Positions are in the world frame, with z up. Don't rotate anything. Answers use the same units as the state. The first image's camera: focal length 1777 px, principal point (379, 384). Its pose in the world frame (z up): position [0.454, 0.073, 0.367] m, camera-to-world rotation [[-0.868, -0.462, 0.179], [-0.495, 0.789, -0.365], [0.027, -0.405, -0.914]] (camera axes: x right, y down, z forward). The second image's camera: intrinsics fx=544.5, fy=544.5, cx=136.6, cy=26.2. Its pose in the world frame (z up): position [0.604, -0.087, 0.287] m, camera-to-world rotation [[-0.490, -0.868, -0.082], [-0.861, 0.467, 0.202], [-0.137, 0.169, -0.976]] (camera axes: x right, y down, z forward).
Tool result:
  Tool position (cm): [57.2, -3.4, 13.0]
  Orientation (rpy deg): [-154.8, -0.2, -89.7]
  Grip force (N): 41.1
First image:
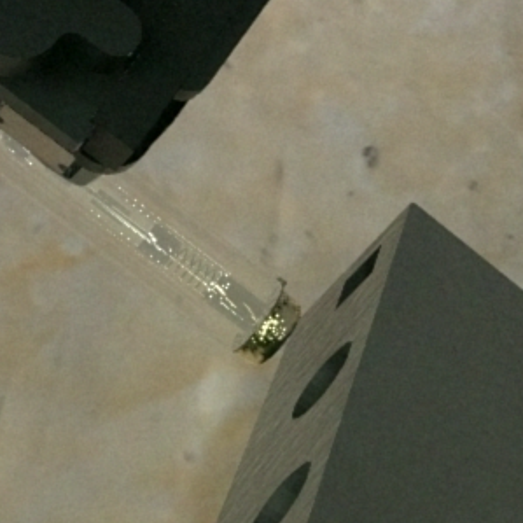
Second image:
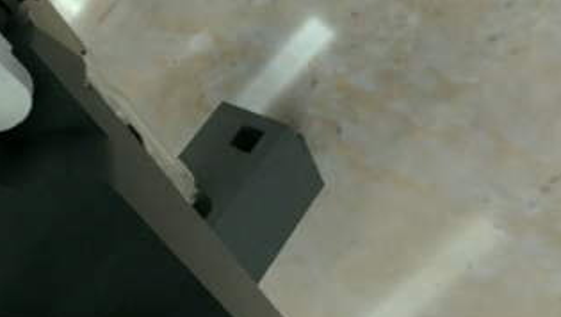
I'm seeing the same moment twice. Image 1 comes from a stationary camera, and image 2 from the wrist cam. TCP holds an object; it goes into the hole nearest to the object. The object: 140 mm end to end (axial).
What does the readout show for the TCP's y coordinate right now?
-3.4 cm
